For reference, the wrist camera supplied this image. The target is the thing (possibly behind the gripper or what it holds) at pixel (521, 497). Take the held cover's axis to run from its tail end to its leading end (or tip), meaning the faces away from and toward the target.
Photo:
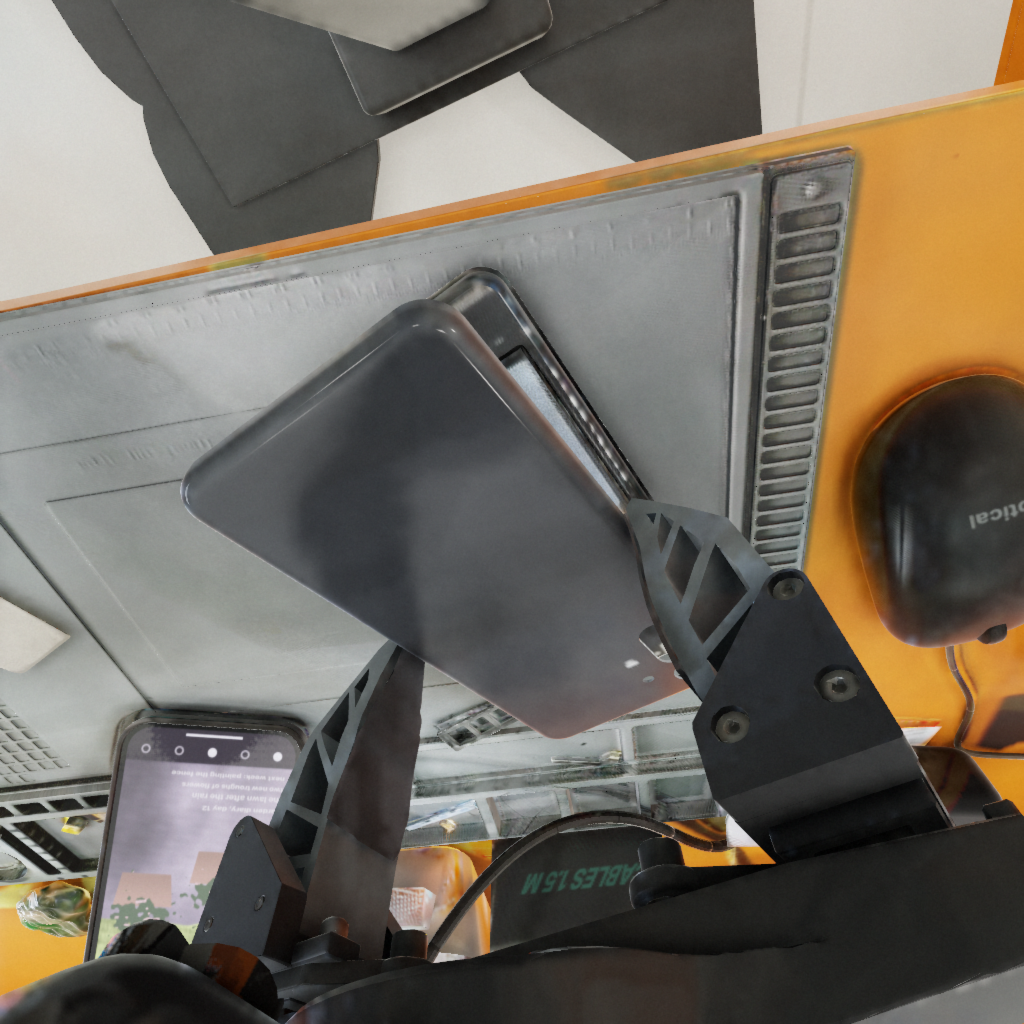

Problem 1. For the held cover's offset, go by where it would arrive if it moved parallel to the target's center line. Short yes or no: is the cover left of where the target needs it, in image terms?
Yes
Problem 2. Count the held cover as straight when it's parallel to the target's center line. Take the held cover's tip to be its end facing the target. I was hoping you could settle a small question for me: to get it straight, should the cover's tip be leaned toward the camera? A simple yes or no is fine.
No
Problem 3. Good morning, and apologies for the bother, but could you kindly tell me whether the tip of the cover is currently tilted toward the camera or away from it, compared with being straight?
Toward
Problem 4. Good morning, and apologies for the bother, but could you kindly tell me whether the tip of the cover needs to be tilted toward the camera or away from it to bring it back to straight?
Away
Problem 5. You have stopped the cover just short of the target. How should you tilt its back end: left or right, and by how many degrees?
Left, 5.5°
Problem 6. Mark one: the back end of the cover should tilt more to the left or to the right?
left
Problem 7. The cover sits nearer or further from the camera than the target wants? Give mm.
Further, 7.4 mm.
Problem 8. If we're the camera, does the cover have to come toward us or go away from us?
toward us
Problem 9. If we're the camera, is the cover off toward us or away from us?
away from us
